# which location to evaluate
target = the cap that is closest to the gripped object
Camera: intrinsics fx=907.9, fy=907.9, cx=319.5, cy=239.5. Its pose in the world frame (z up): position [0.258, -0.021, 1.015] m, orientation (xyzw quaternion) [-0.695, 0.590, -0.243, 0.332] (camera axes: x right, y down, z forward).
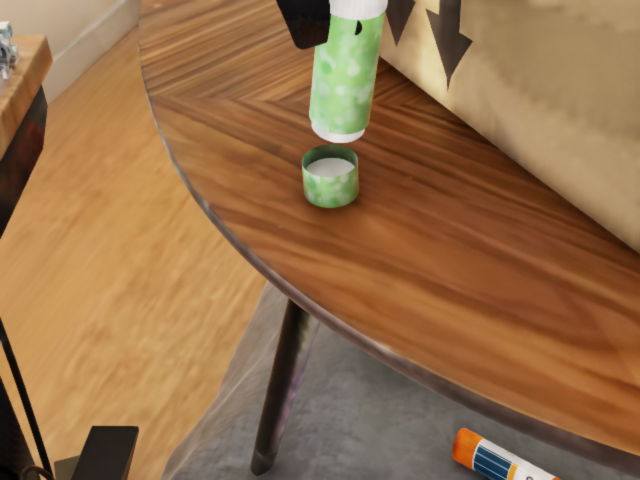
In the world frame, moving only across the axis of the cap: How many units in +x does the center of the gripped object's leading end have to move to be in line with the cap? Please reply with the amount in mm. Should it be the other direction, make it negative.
7.2
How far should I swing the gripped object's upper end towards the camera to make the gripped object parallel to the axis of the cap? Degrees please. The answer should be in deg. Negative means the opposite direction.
-1
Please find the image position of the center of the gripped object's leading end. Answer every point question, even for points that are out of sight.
[337, 129]
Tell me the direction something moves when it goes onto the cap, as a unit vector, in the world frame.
[0.00, 0.00, -1.00]
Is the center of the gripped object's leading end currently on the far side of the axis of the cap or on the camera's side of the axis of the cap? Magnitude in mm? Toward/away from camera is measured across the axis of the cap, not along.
Camera's side, 7.9 mm
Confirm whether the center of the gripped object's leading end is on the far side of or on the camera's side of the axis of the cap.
Camera's side
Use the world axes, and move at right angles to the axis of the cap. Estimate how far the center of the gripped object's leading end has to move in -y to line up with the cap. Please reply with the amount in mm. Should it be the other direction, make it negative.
-4.5
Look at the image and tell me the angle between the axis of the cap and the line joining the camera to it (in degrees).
53 degrees
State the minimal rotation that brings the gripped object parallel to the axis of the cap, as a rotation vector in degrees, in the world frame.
[-8, 0, 0]
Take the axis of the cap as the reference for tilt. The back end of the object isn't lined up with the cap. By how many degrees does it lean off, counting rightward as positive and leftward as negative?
+7°
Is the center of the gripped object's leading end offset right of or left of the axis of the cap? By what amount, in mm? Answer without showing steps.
Right, 2.9 mm
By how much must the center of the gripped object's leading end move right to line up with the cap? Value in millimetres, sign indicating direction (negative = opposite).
-2.9
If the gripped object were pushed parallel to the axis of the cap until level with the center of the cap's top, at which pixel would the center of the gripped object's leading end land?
[340, 186]
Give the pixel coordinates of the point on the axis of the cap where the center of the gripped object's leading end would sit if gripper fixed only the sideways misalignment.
[327, 115]
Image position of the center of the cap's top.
[330, 172]
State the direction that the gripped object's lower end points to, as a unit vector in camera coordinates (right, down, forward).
[-0.08, 0.73, 0.68]
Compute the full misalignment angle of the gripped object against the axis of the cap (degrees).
8 degrees
